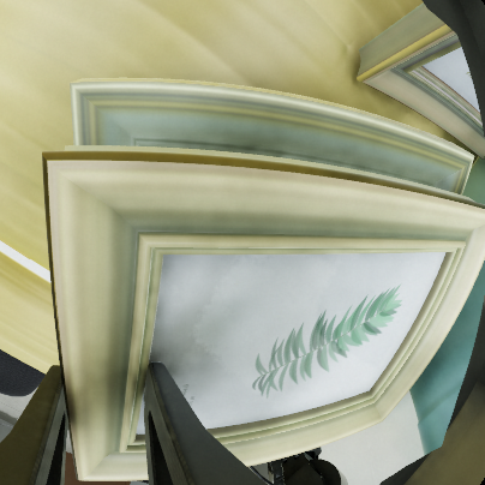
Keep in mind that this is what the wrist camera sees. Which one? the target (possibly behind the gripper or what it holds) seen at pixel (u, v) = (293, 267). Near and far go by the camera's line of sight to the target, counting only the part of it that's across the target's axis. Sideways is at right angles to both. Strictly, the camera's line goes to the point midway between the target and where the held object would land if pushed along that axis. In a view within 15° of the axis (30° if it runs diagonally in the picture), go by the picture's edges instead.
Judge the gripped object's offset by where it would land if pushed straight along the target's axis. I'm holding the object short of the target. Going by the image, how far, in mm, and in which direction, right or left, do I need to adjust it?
6 mm, right
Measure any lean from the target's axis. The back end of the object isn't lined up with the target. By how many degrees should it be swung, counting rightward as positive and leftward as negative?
-13°
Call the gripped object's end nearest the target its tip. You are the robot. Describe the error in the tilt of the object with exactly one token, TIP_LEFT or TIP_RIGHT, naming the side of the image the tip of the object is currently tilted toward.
TIP_LEFT
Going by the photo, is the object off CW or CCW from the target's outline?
It's off 2° CW.
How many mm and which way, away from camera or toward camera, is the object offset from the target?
13 mm away from the camera.
